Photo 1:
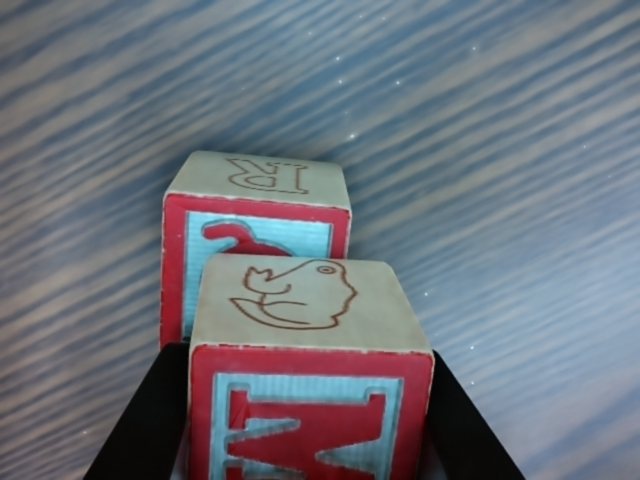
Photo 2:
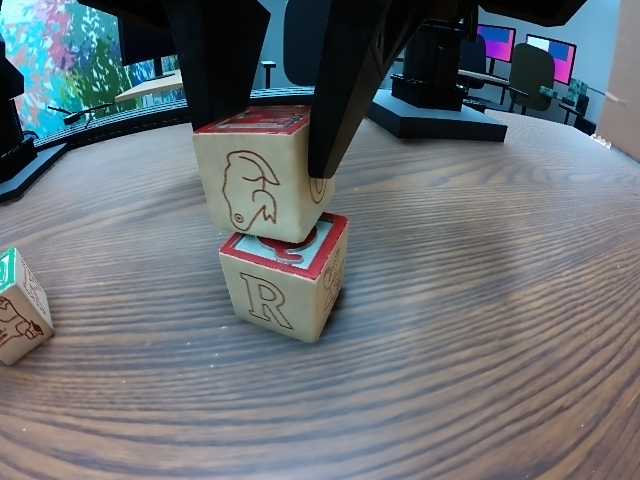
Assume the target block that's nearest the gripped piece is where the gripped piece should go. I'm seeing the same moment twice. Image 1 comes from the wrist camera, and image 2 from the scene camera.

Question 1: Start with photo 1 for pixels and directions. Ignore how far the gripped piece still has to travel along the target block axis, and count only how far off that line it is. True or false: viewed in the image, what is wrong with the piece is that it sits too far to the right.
True

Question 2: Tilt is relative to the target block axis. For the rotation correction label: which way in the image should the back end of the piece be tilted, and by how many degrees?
Left, 4°

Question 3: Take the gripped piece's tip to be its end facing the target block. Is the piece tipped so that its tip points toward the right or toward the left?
Its tip points toward the left.

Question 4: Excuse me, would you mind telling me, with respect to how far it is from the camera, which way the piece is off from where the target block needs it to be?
Too far from the camera

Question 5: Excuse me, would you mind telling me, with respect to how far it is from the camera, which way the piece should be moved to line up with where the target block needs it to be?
Nearer the camera
